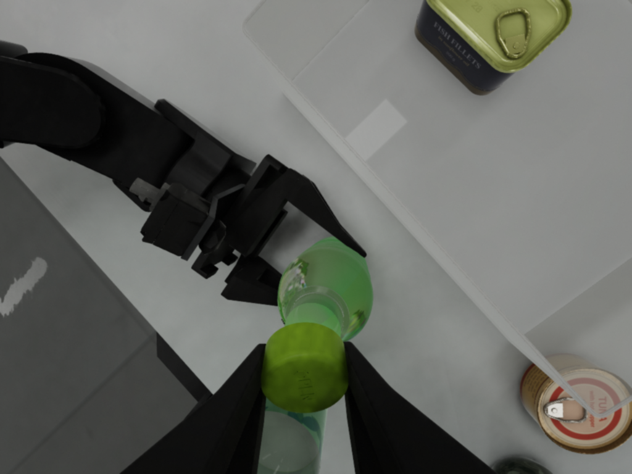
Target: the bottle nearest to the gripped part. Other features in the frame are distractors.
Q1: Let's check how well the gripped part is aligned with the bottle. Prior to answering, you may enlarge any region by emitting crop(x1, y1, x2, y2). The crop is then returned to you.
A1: crop(230, 260, 410, 440)
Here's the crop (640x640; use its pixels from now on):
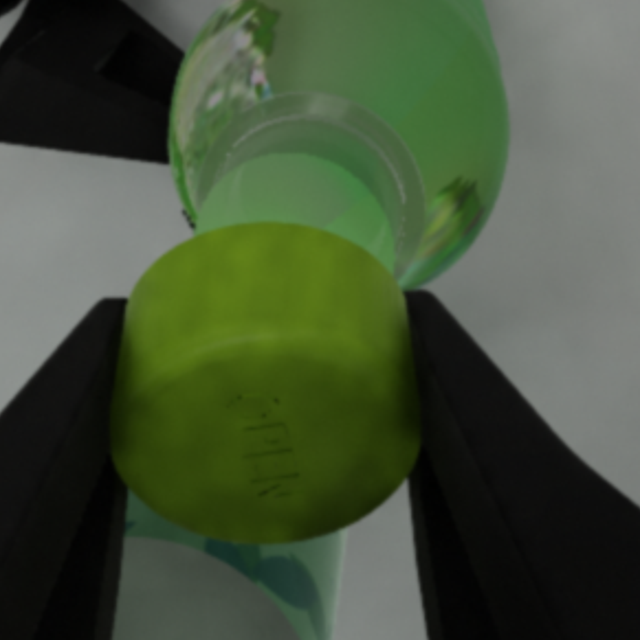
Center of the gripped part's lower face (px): [267, 332]
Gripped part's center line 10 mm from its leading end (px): [266, 415]
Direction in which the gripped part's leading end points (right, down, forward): [-0.03, -0.42, 0.91]
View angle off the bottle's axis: 24.9 degrees

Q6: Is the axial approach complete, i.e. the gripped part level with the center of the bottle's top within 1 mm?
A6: No
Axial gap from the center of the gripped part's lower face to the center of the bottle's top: 0.0195 m
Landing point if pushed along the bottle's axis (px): [293, 254]

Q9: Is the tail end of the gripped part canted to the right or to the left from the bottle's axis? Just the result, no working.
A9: Right

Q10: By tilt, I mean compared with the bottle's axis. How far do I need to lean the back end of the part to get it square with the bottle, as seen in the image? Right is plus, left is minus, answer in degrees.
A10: -14.6°

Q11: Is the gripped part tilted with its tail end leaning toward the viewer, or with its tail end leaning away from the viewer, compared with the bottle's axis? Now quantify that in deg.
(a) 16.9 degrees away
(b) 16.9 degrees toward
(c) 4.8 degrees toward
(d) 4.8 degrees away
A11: a

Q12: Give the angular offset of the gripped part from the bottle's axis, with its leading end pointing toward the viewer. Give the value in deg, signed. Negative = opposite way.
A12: +16.9
